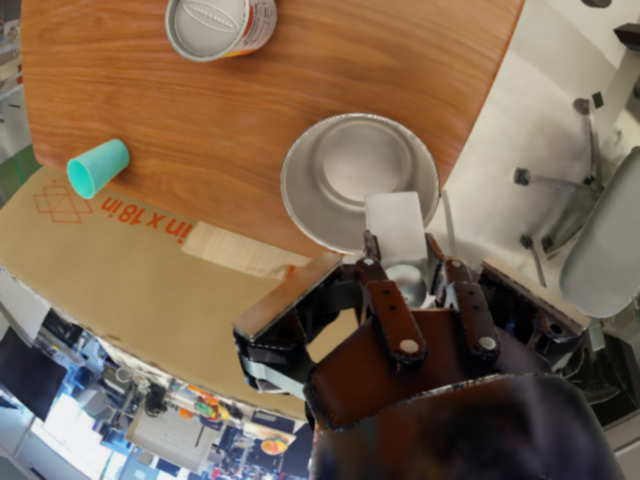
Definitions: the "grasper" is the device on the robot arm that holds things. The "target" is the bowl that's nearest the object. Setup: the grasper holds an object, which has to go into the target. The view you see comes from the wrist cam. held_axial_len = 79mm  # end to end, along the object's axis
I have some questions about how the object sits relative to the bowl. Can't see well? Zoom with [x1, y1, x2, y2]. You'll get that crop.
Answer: [210, 0, 560, 350]
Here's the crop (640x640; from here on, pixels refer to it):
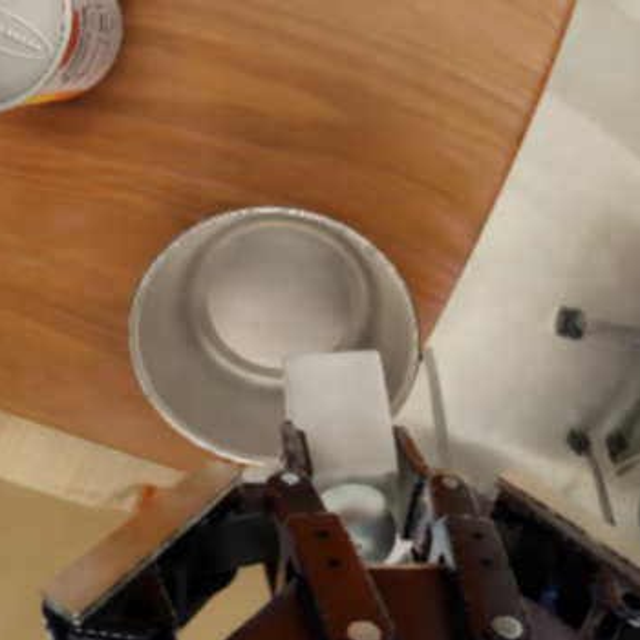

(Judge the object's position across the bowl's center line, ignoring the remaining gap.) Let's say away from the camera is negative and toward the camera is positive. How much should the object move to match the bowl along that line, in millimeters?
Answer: +5.4 mm

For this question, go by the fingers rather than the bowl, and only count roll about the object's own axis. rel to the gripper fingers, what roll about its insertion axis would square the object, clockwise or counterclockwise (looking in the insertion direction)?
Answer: clockwise

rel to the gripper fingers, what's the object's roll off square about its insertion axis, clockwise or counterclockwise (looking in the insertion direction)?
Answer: counterclockwise

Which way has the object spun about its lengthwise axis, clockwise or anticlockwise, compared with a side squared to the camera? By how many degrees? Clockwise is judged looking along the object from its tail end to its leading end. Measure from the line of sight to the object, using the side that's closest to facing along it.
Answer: Clockwise, 7.1°

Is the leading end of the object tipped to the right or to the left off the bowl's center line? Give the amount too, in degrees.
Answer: Left, 5.6°

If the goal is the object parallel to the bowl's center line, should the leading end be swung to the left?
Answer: No

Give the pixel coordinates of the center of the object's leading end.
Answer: (331, 389)

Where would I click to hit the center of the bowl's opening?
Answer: (271, 354)

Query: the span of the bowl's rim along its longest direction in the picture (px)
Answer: 283 px

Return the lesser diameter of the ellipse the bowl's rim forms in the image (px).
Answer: 249 px

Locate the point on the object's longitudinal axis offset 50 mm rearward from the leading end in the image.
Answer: (346, 490)

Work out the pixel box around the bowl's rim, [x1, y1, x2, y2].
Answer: [133, 214, 414, 464]

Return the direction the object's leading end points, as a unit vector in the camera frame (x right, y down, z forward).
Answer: [0.08, -0.69, 0.72]

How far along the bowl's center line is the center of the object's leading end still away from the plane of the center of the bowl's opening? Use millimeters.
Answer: 14.9 mm

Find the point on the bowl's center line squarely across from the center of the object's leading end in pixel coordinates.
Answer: (268, 373)

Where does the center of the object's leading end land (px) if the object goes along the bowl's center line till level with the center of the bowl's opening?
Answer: (330, 370)
